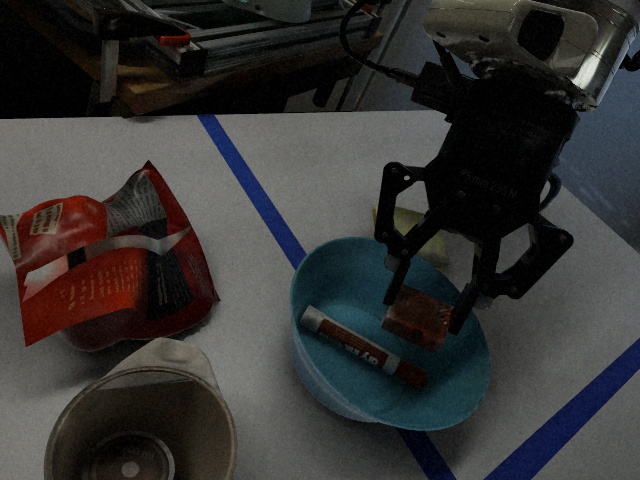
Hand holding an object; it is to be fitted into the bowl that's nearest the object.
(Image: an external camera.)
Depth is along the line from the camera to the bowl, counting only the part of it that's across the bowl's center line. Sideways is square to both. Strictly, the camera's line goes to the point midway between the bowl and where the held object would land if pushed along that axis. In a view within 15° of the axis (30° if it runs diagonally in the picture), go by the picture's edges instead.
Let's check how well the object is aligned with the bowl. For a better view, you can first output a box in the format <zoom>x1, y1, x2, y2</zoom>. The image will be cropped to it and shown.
<zoom>220, 100, 600, 480</zoom>
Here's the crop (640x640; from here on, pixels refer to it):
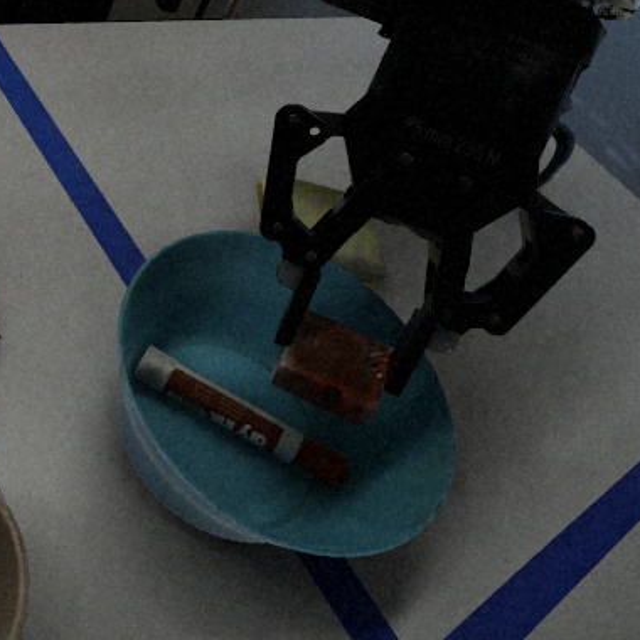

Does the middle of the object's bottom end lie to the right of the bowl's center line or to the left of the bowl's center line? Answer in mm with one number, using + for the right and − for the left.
14

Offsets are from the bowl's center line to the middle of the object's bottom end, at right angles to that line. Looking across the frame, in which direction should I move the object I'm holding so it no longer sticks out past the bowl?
To the left.

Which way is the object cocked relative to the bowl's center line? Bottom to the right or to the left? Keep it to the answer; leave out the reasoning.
right

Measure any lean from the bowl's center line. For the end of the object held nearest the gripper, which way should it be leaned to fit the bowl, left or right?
right
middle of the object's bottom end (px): (327, 376)
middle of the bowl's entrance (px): (292, 367)
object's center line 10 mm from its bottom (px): (336, 362)
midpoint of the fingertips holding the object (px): (332, 367)
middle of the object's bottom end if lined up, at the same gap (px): (298, 360)
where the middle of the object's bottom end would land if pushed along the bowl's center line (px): (320, 382)
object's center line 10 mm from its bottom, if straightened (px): (337, 364)
